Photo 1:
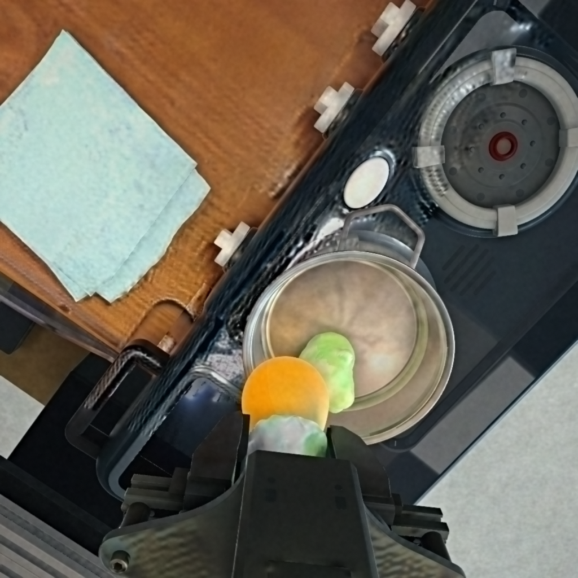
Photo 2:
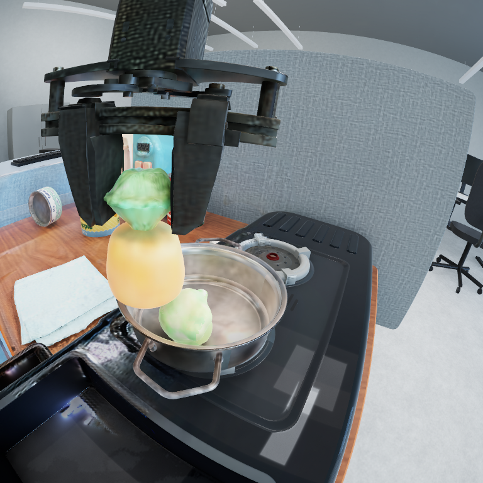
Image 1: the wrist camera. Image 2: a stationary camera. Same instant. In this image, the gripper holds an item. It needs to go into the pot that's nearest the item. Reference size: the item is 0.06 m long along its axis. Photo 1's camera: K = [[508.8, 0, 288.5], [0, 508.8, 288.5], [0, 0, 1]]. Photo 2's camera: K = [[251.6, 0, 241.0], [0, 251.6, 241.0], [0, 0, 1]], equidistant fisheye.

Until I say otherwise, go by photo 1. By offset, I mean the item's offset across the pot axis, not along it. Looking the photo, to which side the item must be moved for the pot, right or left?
Right
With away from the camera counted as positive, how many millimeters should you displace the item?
-12.4 mm
